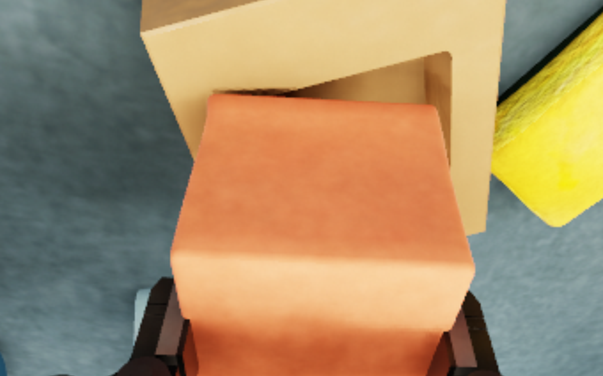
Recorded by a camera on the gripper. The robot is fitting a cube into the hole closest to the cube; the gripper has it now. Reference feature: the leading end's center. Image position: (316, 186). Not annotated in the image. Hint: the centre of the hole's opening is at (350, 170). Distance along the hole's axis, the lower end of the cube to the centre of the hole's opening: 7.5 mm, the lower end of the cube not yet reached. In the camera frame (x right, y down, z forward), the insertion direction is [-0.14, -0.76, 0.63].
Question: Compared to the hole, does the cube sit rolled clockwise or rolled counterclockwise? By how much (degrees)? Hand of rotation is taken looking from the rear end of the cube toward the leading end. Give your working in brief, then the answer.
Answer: Across its leading end, its midline runs from (217, 182) to (414, 191)
Matched to the hole, that would run from (221, 199) to (416, 173)
So it's rolled about 13° clockwise
So: Clockwise, 13°
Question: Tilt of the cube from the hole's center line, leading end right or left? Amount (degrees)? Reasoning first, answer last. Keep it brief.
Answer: Leading end at (316, 186)
50 mm back along its center line: (314, 295)
If it were straight, that would be at (343, 295)
The difference has a component of 27.3 px left
At about 3.39 px/mm, that's 27.3 / 3.39 = 8.1 mm
Its rear end leans asin(8.1 / 50) = 9° that way, so its leading end points right
So: Right, 9°
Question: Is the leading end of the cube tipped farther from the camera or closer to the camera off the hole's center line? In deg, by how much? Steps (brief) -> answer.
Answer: Leading end at (316, 186)
50 mm back along its center line: (314, 295)
If it were straight, that would be at (343, 295)
The difference has a component of 5.5 px closer to the camera
At about 2.13 px/mm, that's 5.5 / 2.13 = 2.6 mm
Its rear end leans asin(2.6 / 50) = 3° that way, so its leading end points farther from the camera
So: Farther, 3°
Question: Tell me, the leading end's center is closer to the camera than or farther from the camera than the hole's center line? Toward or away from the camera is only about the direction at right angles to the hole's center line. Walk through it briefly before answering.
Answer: Leading end at (316, 186), hole at (350, 170)
Gap along the axis ≈ 7.5 mm
Pushed straight in, it lands at (312, 173)
Its miss has a component of 8.4 px closer to the camera
Scale that way ≈ 2.18 px/mm
Offset = 8.4 / 2.18 = 3.9 mm
So: Closer
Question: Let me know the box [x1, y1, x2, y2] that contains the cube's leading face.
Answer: [208, 90, 436, 259]
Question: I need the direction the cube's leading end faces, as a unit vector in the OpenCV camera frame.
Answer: [0.02, -0.76, 0.65]
